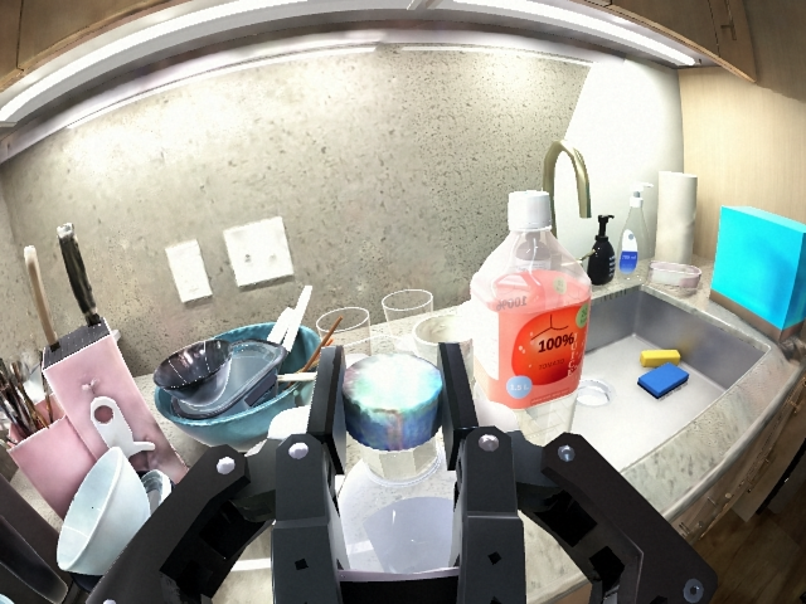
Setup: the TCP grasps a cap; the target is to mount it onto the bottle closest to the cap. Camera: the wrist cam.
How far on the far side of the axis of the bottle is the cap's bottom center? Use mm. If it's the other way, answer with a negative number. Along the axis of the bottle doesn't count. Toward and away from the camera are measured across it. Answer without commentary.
0
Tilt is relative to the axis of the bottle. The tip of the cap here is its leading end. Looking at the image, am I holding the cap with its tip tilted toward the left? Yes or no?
Yes
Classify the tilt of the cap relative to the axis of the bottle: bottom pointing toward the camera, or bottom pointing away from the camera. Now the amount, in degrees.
0 deg
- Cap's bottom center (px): [392, 416]
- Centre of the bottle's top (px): [395, 425]
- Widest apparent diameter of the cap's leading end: 99 px
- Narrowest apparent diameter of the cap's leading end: 64 px
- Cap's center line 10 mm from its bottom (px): [392, 393]
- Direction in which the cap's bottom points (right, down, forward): [0.01, 0.93, 0.37]
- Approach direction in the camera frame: [0.12, 0.91, 0.39]
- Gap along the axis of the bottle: 5 mm
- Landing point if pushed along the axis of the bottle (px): [394, 426]
